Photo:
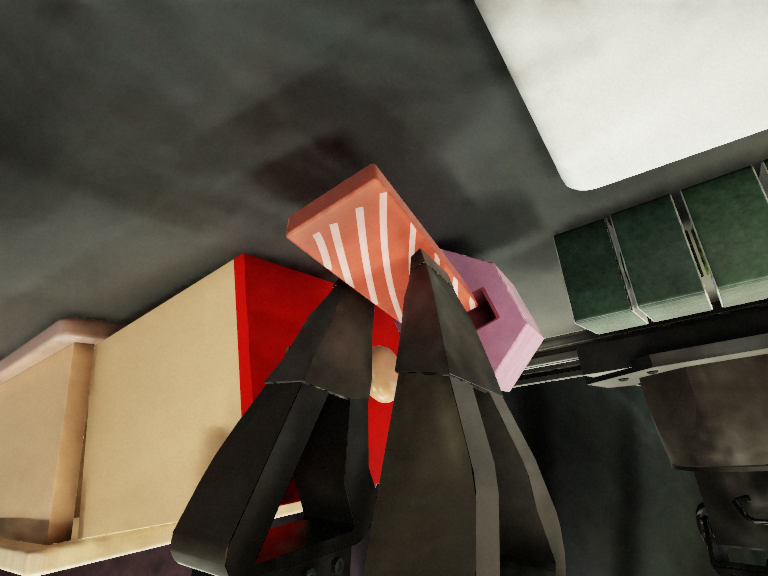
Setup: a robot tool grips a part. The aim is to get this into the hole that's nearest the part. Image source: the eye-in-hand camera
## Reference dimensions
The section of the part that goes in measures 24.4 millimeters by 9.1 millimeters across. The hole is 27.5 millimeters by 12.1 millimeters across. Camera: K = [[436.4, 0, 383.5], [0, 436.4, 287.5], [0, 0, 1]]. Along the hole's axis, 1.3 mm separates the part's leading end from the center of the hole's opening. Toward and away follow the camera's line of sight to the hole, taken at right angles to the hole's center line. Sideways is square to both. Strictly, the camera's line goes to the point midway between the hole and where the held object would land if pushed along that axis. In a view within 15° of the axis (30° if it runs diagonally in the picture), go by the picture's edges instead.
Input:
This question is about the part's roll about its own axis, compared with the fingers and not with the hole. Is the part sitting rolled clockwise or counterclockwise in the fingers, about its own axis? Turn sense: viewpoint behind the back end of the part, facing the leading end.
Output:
counterclockwise

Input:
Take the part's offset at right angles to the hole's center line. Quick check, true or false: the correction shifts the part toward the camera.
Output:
True

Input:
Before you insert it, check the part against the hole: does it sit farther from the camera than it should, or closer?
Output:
Farther

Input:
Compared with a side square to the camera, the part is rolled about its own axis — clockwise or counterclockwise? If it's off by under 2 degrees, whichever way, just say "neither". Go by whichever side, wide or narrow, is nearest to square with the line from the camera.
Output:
clockwise

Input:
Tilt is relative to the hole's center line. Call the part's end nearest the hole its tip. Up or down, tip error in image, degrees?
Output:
Down 7°
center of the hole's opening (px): [455, 321]
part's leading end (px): [444, 311]
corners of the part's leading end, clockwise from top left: [411, 317], [469, 286], [479, 306], [419, 337]
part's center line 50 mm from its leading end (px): [384, 253]
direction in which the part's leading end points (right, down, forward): [0.44, 0.36, 0.82]
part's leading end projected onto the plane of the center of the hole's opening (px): [445, 312]
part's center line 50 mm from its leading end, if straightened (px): [376, 274]
